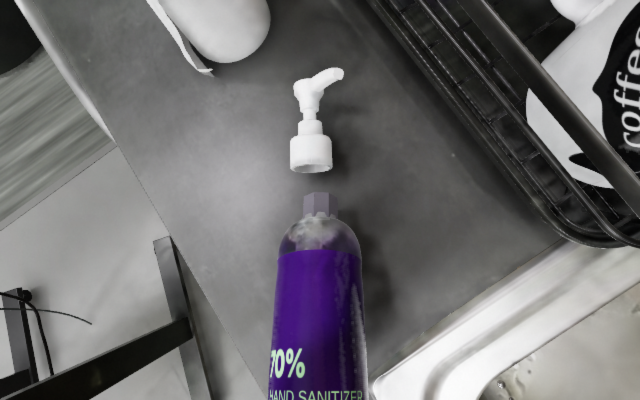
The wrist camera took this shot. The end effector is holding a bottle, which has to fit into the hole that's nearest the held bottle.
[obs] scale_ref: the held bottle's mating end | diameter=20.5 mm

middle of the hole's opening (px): (311, 168)
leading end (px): (320, 200)
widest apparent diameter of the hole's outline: 36 px
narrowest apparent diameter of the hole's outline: 8 px
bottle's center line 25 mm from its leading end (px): (319, 238)
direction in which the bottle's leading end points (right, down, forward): [0.01, -0.89, 0.46]
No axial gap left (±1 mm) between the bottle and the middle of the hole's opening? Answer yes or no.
no
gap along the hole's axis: 21.5 mm
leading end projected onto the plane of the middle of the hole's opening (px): (318, 166)
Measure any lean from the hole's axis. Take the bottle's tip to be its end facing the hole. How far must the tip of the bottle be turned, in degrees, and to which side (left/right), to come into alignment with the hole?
3 degrees, left
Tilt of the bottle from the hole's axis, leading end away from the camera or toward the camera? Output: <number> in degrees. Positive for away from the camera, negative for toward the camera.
21
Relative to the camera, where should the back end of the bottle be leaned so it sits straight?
Away from the camera
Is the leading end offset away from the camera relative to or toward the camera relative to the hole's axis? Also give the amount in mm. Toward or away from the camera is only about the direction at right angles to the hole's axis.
Can't tell exactly from this view: somewhere between 17.0 mm toward and 4.0 mm toward. A closer look or another angle would help.
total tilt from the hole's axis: 21°
